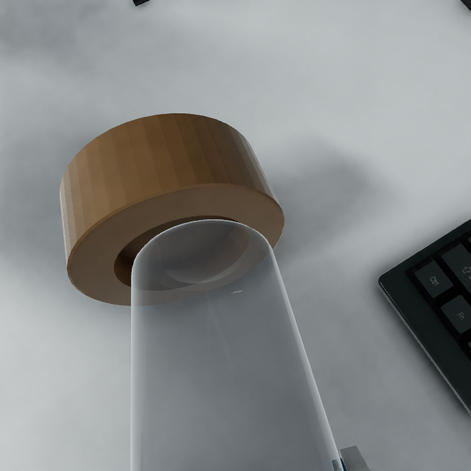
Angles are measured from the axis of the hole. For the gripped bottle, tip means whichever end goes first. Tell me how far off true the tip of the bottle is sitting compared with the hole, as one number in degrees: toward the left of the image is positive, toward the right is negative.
-7.2°

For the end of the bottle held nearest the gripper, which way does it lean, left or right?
left

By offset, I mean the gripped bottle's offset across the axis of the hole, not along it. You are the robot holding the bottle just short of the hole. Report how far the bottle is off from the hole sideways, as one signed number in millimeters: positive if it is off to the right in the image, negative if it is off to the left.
+7.5 mm

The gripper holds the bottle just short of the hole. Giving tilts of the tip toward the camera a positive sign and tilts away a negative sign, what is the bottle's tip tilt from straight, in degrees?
-8.6°

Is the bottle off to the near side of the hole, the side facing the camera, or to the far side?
near
